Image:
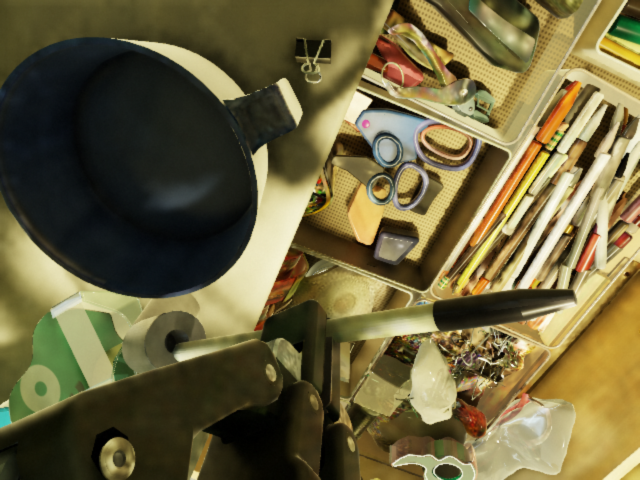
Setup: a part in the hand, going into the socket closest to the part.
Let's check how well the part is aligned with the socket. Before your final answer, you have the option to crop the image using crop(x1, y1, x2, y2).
crop(130, 290, 230, 390)
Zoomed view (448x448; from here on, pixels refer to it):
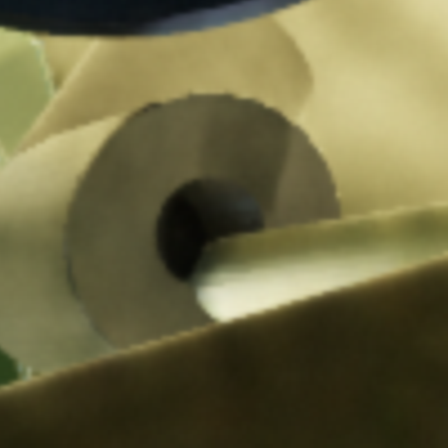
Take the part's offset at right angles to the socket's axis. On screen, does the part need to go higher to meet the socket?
Yes
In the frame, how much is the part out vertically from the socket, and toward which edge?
4.7 mm, toward the bottom edge
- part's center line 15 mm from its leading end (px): (330, 265)
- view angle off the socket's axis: 19°
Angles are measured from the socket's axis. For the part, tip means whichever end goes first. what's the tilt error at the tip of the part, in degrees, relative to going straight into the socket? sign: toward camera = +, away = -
+18°
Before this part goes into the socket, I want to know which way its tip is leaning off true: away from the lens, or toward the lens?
Toward the lens
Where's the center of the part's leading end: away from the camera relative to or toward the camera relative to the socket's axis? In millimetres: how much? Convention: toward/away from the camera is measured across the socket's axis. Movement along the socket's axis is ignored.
0.0 mm
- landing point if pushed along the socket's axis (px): (215, 281)
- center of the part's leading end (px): (227, 279)
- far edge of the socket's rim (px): (264, 224)
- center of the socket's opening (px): (210, 231)
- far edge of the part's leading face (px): (262, 274)
